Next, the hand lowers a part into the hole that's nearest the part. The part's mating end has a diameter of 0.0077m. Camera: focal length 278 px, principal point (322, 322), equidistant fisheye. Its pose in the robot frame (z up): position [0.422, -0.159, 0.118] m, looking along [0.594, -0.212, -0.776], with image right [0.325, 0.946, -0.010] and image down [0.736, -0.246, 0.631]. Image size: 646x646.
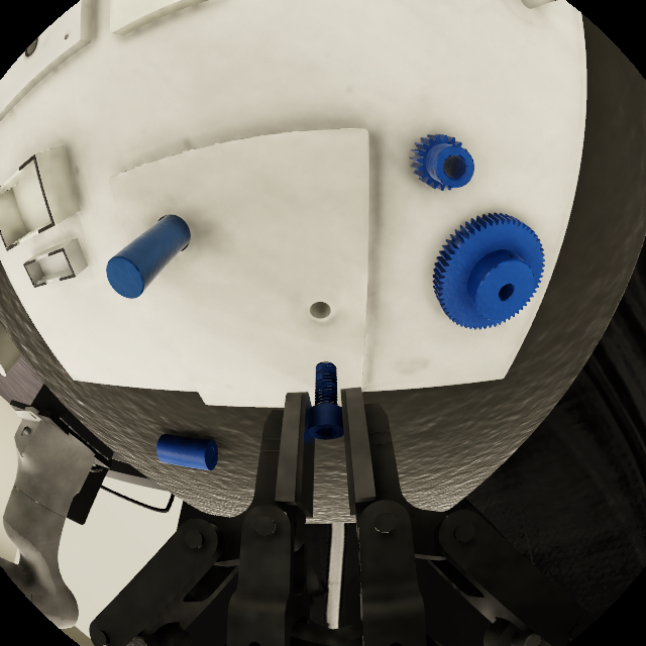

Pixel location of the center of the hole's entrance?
(320, 310)

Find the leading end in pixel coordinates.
(326, 367)

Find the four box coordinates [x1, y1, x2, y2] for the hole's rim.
[310, 302, 330, 318]

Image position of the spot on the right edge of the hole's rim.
(330, 310)

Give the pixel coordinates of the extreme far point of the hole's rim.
(320, 318)

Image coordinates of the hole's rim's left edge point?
(310, 310)

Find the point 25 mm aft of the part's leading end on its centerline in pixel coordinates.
(326, 428)

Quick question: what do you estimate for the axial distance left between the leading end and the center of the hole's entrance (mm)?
29 mm

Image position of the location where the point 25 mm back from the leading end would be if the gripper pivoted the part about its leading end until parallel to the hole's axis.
(325, 426)

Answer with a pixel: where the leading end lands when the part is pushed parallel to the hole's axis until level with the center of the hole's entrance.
(326, 319)

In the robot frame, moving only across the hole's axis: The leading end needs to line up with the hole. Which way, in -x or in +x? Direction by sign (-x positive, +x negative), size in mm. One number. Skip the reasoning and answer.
+5

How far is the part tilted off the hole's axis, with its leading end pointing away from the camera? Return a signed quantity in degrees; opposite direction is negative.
-4

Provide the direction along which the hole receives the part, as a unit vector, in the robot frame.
[0.00, 0.00, -1.00]

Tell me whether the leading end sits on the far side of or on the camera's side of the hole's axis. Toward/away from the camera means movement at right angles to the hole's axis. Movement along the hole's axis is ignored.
far side

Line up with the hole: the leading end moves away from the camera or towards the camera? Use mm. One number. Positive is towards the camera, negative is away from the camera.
+5

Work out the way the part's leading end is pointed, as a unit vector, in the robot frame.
[-0.06, 0.02, -1.00]
